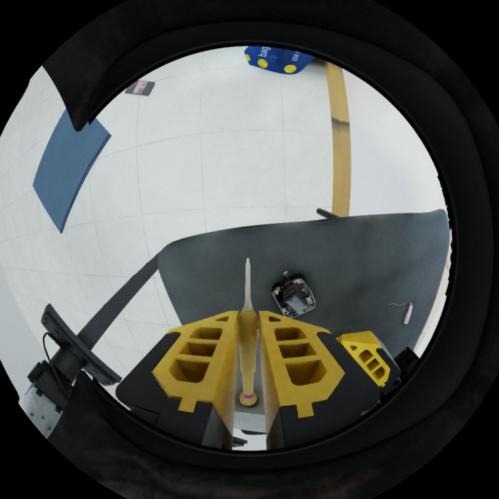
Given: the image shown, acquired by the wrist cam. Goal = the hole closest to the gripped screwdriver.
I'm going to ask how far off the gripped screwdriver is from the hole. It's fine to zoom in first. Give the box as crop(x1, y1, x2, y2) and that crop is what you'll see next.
crop(200, 340, 300, 440)
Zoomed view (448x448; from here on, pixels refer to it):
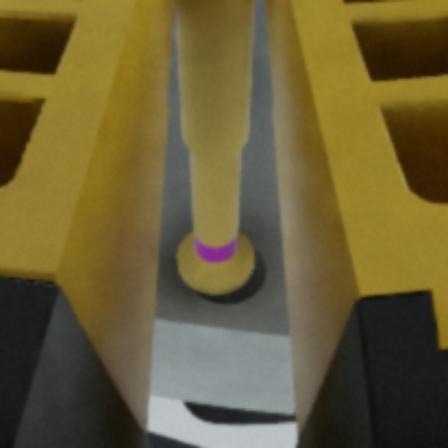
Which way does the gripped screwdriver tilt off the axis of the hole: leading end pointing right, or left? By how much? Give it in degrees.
left, 1°
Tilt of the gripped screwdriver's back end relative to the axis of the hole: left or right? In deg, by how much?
right, 1°
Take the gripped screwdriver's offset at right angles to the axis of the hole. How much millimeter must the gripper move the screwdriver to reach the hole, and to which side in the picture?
1.9 mm to the right
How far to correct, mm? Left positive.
-1.9 mm
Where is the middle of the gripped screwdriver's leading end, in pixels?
(215, 264)
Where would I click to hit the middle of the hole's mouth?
(226, 271)
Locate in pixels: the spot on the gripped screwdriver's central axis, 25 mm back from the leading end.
(215, 206)
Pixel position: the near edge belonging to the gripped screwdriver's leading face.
(216, 296)
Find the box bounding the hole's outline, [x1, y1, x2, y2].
[186, 238, 266, 304]
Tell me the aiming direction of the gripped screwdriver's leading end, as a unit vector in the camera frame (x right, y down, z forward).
[0.00, 0.93, 0.36]
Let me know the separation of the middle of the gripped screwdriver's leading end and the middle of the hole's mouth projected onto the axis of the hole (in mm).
2.9 mm
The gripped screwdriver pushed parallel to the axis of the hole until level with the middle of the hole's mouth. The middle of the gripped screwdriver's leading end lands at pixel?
(216, 270)
